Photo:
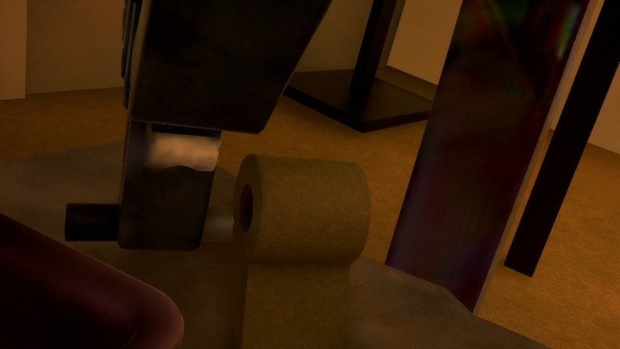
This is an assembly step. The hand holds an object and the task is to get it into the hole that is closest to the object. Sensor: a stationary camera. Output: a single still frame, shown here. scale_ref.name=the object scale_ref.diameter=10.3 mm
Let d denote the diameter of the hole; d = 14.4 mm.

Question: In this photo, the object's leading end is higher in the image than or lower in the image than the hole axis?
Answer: lower
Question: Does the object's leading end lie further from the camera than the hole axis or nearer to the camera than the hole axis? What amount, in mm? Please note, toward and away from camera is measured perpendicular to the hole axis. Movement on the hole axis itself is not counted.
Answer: 0.0 mm
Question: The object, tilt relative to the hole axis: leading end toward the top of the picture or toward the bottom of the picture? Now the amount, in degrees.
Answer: up, 1°
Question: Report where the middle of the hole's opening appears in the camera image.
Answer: [246, 208]
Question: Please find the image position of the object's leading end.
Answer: [232, 223]
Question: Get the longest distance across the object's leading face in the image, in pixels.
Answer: 36 px
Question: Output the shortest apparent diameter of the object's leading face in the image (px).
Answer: 8 px
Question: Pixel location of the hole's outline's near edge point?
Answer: [252, 208]
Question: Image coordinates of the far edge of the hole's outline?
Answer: [239, 208]
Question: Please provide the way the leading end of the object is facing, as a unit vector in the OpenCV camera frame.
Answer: [0.93, 0.04, 0.35]
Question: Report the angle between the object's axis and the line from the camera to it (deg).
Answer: 77°
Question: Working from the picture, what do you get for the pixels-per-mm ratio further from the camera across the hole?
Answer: 0.9
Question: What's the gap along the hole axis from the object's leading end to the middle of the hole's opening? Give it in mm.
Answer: 3.8 mm
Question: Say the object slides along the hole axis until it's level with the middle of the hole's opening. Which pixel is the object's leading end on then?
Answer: [245, 223]
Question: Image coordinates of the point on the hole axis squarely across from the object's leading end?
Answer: [233, 207]
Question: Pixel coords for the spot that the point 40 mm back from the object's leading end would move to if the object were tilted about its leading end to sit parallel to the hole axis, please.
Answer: [83, 218]
